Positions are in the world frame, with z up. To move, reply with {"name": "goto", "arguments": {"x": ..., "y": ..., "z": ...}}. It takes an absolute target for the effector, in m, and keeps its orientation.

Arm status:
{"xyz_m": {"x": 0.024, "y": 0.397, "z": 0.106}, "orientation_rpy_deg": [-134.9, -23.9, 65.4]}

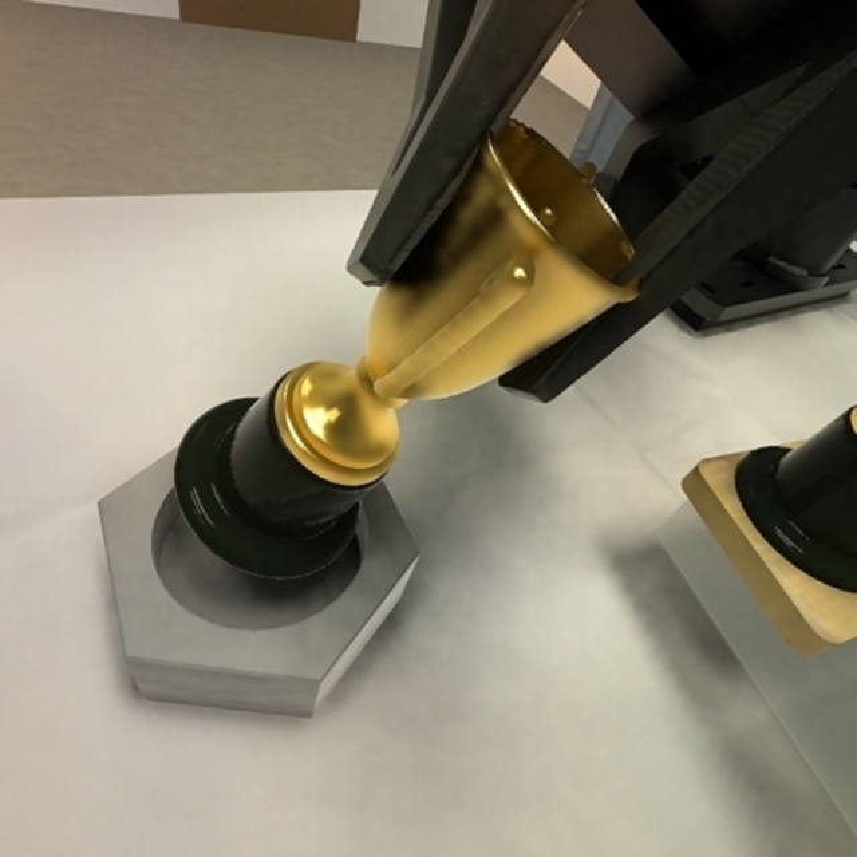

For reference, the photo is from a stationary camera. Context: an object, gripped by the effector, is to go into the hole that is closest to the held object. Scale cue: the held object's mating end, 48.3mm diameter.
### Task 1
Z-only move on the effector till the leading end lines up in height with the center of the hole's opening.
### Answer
{"name": "goto", "arguments": {"x": 0.024, "y": 0.397, "z": 0.095}}
